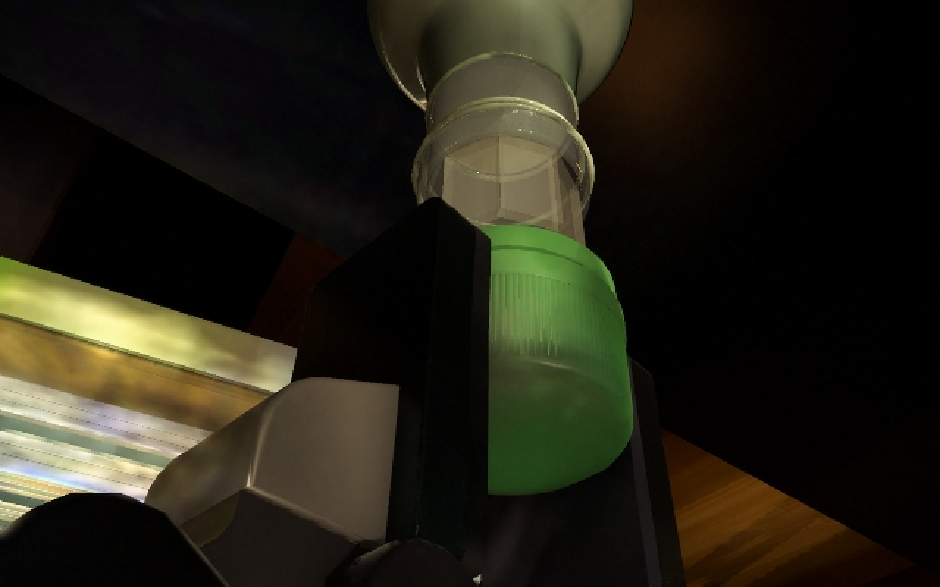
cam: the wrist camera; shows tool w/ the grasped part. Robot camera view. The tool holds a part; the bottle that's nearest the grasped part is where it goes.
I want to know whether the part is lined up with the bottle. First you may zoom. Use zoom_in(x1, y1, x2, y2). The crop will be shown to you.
zoom_in(250, 50, 690, 490)
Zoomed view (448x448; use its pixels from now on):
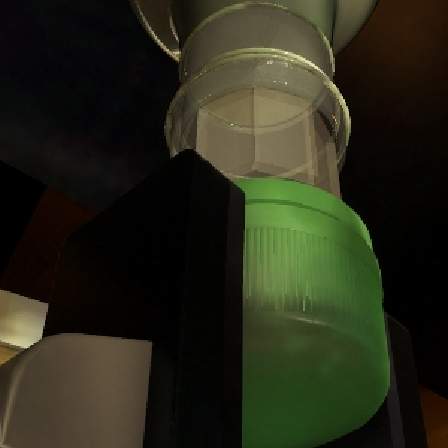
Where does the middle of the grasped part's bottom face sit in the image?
[262, 257]
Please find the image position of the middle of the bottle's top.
[259, 224]
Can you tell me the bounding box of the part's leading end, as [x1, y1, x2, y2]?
[154, 177, 372, 323]
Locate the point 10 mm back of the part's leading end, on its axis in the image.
[263, 326]
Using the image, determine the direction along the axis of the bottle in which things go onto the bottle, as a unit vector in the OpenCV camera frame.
[0.01, -0.72, 0.69]
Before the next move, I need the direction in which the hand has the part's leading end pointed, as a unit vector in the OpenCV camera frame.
[0.02, -0.74, 0.68]
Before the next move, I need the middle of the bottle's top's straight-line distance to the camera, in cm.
10.6 cm
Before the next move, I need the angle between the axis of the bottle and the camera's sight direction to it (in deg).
45°
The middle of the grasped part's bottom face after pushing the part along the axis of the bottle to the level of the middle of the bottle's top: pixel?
[261, 206]
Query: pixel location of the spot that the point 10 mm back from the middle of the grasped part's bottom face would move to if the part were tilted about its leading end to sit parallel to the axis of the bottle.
[264, 325]
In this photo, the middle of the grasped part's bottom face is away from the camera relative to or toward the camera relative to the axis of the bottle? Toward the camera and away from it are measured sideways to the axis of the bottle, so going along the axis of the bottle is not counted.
toward
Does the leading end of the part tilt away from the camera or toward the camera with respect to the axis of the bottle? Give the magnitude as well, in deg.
toward, 1°
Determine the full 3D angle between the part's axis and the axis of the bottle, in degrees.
1°
